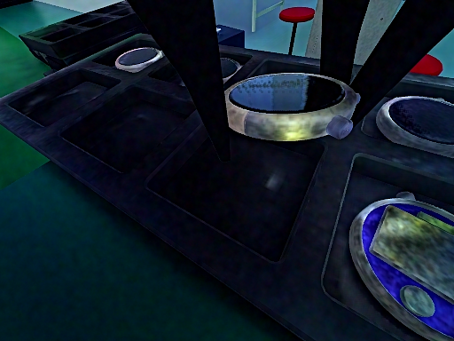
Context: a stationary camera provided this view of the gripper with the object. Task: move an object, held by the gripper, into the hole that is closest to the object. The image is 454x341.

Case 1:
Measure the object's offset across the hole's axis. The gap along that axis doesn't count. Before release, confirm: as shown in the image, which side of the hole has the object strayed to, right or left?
Right
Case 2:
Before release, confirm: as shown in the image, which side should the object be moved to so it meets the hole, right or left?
Left
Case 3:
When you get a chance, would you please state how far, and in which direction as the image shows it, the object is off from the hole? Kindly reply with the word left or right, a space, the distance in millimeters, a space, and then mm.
right 15.9 mm
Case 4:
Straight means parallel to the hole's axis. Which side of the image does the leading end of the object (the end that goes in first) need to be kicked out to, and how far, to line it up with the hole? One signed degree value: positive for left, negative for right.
3°
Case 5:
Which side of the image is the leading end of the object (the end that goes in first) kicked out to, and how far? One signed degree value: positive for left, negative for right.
-3°
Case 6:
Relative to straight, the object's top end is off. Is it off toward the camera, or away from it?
away
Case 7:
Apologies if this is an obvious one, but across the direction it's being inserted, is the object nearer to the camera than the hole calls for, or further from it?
further
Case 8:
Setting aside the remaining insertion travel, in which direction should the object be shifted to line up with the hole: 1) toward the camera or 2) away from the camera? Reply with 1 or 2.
1
